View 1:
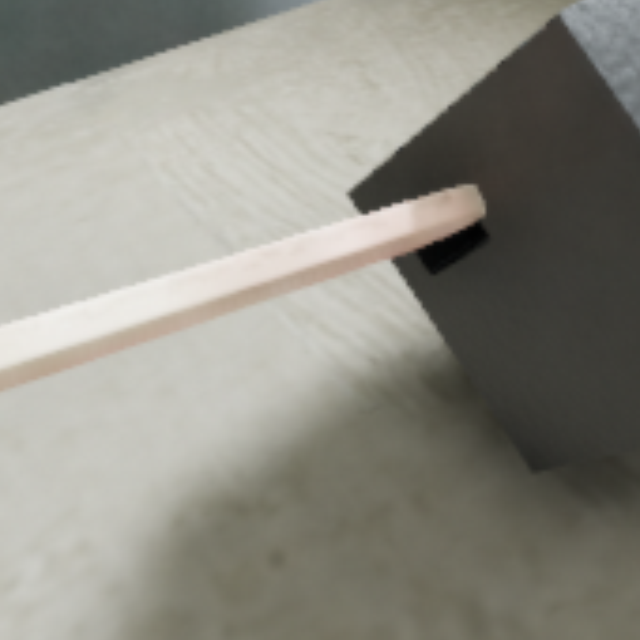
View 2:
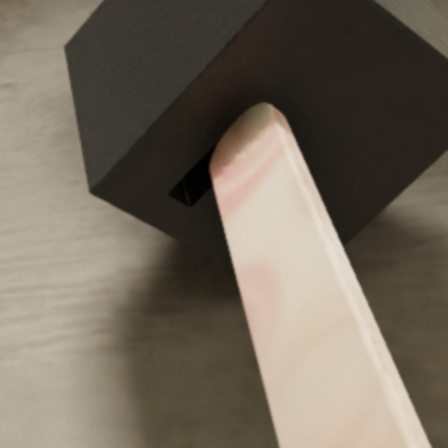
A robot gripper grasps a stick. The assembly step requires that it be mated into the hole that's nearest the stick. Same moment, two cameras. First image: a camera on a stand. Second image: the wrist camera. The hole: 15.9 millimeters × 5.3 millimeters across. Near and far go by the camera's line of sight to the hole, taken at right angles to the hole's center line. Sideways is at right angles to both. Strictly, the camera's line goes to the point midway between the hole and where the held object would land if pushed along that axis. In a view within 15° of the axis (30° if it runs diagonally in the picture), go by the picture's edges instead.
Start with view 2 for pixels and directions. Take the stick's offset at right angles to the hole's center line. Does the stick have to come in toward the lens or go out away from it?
out
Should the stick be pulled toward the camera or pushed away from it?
pushed
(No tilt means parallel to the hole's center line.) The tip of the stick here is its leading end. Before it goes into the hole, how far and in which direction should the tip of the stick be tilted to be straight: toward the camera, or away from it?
14° toward the camera
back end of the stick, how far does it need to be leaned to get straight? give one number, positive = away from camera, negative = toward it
+14°
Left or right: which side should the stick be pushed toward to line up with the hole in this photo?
left
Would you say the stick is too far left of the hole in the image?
No
